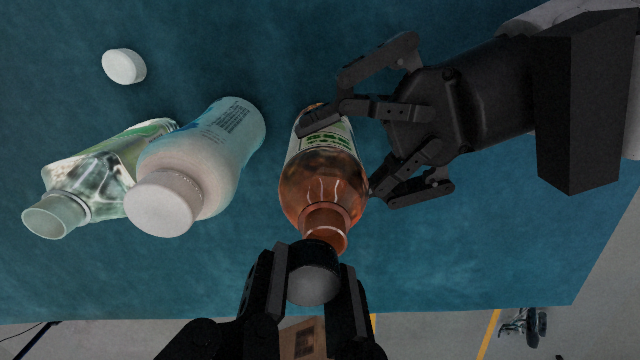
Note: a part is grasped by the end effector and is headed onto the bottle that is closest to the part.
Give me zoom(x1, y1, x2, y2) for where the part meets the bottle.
zoom(250, 190, 370, 310)
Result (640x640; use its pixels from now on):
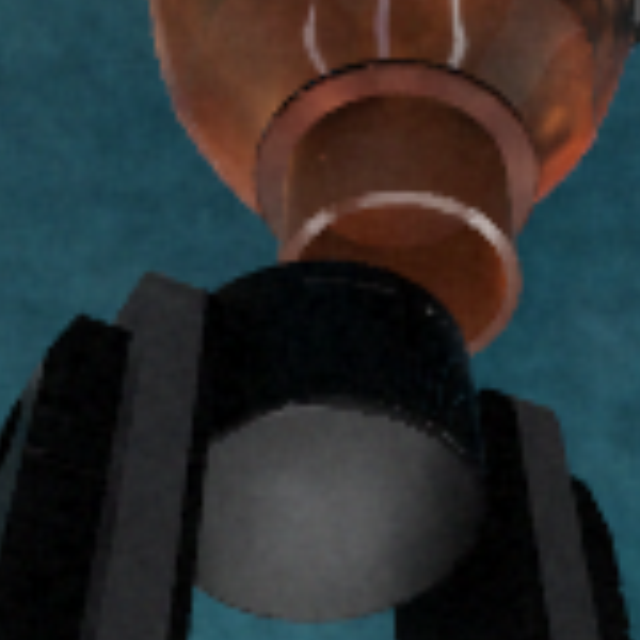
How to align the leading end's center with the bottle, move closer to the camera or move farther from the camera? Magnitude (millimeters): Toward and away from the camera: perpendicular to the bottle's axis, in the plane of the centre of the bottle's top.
closer, 4 mm
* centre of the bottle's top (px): [398, 286]
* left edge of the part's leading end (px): [164, 379]
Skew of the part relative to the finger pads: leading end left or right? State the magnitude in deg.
0°
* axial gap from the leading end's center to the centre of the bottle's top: 8 mm
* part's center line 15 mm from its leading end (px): [322, 501]
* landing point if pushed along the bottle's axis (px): [320, 311]
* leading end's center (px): [317, 373]
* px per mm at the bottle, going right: 9.8
